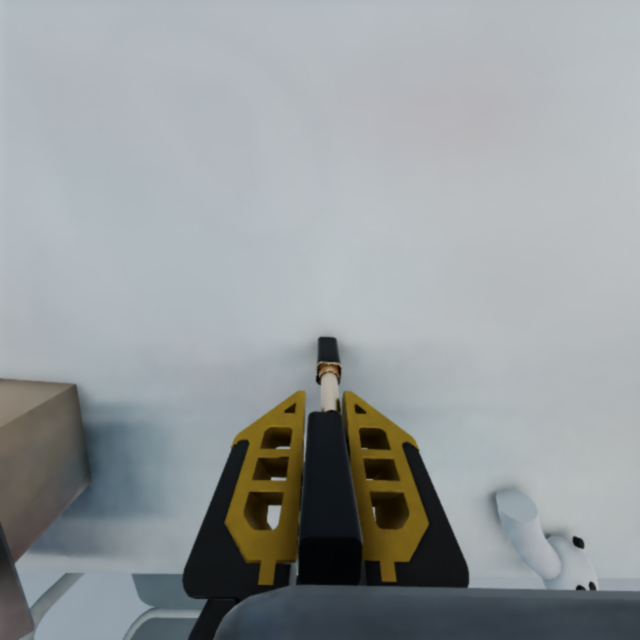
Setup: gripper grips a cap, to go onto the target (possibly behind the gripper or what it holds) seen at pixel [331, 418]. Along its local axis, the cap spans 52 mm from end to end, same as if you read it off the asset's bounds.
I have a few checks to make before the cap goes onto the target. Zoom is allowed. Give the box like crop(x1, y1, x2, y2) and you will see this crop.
crop(270, 410, 390, 530)
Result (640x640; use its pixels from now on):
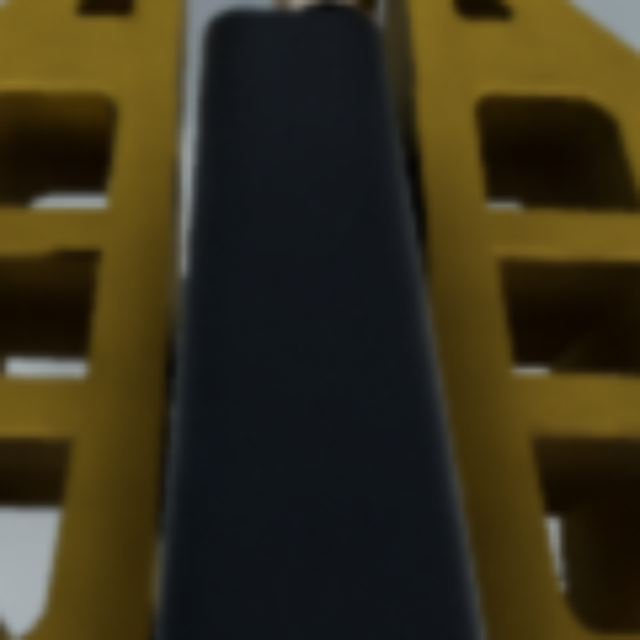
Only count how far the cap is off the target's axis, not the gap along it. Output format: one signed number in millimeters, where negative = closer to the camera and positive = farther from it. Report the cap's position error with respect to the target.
3
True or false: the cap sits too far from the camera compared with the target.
True
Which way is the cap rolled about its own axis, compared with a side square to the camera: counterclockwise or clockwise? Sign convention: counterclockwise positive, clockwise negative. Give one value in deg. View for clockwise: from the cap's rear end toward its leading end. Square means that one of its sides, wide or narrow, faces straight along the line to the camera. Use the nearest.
-4
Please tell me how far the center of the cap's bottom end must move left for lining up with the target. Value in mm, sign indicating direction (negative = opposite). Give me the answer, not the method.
-3
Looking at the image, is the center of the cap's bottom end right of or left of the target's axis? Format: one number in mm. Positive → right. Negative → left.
-3
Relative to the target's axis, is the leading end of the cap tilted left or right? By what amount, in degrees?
1° left
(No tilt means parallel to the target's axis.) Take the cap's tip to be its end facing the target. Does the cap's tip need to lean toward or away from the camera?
It needs to lean toward the camera.
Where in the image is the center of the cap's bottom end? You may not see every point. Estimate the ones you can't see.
(291, 92)
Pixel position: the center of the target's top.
(328, 47)
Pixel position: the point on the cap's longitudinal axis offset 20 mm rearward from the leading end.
(298, 269)
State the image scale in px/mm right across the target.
12.1
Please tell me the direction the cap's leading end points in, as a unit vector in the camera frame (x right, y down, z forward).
[-0.01, -0.15, 0.99]
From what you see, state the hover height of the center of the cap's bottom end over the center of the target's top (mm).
1
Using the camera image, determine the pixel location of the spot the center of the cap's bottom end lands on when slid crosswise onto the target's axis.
(328, 57)
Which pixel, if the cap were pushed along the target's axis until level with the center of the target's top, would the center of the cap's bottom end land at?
(290, 81)
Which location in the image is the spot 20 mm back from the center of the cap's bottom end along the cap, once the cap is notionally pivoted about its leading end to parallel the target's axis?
(295, 303)
